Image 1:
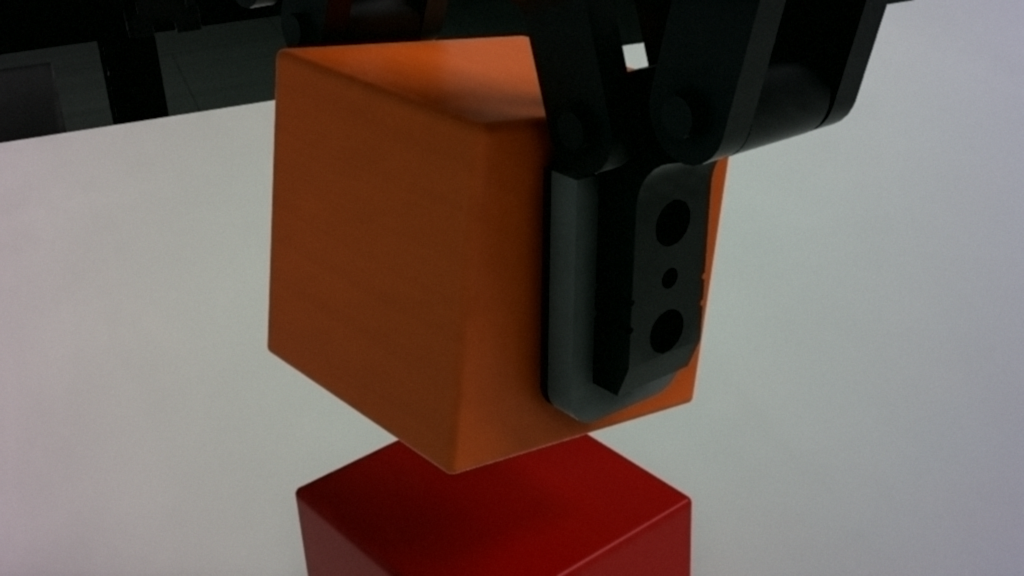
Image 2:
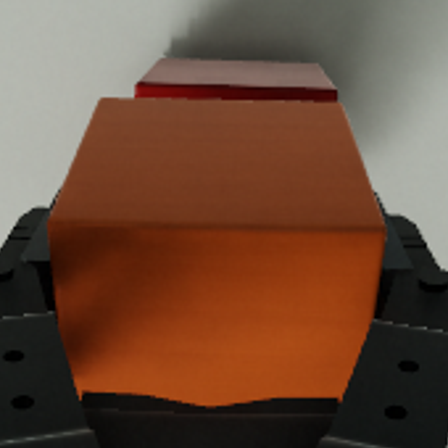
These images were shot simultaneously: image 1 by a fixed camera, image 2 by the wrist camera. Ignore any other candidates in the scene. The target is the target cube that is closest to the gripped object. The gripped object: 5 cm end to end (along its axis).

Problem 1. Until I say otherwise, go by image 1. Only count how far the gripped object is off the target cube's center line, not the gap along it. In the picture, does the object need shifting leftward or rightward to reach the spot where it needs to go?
It needs shifting rightward.

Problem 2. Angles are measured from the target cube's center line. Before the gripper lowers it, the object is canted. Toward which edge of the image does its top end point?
Right

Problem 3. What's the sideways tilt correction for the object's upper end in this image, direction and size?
Left, 8°

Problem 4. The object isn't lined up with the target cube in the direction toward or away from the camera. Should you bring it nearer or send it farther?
Farther

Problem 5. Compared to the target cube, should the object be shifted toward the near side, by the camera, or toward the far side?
Toward the far side, 3.9 mm.

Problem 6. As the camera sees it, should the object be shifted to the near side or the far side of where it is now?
the far side

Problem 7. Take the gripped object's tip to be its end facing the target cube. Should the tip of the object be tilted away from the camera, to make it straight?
Yes

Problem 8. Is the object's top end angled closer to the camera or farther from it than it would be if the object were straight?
It's angled farther from the camera.

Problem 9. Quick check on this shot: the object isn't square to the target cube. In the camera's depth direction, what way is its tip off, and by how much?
Toward the camera, 8°
